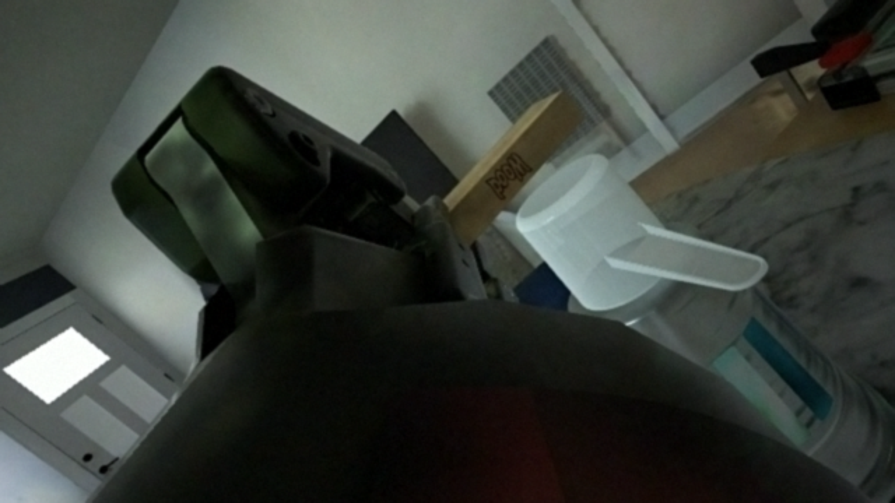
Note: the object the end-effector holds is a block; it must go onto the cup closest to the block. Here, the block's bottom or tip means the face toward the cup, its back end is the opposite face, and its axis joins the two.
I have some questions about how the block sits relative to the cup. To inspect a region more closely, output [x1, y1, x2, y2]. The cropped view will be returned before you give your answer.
[430, 70, 660, 300]
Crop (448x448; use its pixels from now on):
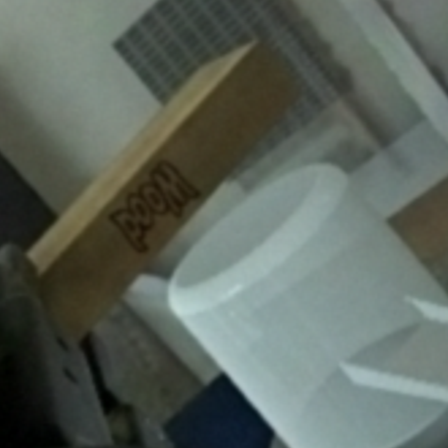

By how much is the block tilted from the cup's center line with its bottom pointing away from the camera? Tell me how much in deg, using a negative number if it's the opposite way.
5

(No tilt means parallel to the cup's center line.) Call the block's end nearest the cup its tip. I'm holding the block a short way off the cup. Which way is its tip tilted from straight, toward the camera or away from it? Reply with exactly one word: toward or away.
away

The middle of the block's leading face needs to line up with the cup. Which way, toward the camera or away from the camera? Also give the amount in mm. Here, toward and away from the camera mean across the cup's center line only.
Unclear from this view: somewhere between 6.0 mm toward and 4.0 mm away. A closer look or another angle would help.

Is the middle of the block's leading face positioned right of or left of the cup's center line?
left

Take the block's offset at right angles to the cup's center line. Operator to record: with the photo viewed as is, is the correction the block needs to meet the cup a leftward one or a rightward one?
Rightward

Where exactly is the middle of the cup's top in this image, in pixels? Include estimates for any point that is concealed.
(242, 227)

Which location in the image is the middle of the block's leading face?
(160, 225)

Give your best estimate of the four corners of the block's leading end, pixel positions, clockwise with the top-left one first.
(238, 116), (305, 91), (64, 360), (23, 353)

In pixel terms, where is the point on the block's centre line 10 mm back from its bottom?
(129, 190)

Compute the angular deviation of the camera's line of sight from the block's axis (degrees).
74°

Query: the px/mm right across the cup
5.0

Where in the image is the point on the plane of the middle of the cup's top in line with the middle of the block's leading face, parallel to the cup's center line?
(198, 269)
